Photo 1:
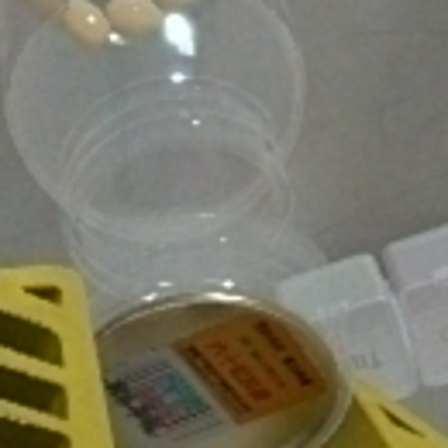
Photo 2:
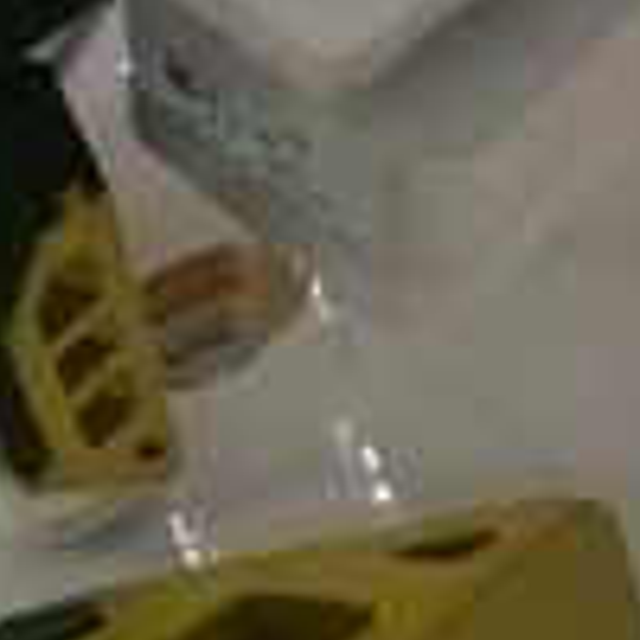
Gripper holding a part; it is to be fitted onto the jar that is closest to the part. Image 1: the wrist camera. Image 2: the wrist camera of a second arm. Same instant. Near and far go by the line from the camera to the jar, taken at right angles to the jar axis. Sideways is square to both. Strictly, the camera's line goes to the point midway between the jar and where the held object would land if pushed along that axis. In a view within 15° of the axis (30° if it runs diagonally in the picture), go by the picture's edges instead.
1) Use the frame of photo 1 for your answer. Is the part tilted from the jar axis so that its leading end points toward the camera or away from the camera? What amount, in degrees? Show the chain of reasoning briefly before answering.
Leading end at (199, 312)
10 mm back along its center line: (202, 366)
If it were straight, that would be at (210, 366)
The difference has a component of 1.0 px toward the camera
At about 5.13 px/mm, that's 1.0 / 5.13 = 0.2 mm
Its tail end leans asin(0.2 / 10) = 1° that way, so its leading end points away from the camera
Final answer: away, 1°
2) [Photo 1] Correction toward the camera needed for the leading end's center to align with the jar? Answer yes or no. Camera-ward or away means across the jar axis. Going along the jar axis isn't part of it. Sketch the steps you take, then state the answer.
Photo 1: leading end at (199, 312), jar at (183, 228)
Photo 2: leading end at (239, 387), jar at (264, 470)
Let g be the gap along the axis, d the offset away from photo 1's camera, and s the offset to the right in photo 1
s ≈ -0.1 mm
In photo 1 it looks 11.7 mm out along the axis: 0.67 g + 0.74 d = 11.7
In photo 2 it looks 12.9 mm out along the axis: 0.84 g - 0.21 d + 0.49 s = 12.9
Solving: g = 15.8 mm, d = 1.5 mm
Final answer: yes
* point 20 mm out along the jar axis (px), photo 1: (203, 326)
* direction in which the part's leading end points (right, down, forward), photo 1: [-0.03, -0.64, 0.77]
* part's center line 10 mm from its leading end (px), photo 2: (215, 335)
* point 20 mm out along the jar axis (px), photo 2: (220, 364)
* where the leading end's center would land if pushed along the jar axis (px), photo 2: (273, 469)
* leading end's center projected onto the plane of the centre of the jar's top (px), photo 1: (184, 236)
